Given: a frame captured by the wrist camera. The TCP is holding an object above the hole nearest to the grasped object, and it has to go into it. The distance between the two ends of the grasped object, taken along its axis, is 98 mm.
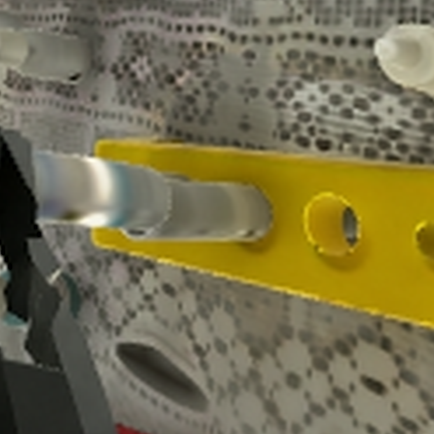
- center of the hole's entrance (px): [330, 224]
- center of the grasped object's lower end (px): [157, 199]
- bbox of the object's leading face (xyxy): [141, 172, 174, 227]
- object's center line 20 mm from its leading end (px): [91, 191]
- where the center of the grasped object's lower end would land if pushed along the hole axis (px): [320, 213]
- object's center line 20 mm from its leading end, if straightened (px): [99, 194]
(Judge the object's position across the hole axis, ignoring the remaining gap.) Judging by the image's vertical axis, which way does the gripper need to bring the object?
Down
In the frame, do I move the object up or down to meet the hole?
down
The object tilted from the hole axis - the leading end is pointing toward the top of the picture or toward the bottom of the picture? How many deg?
1° down
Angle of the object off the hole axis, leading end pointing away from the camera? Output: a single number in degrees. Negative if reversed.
-9
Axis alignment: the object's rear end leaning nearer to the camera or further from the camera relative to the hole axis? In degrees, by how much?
9° further
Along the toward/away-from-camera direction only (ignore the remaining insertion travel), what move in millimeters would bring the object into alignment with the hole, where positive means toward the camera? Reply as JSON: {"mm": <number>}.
{"mm": 3.0}
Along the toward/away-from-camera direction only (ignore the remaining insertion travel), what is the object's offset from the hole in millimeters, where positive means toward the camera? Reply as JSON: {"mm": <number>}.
{"mm": -3.0}
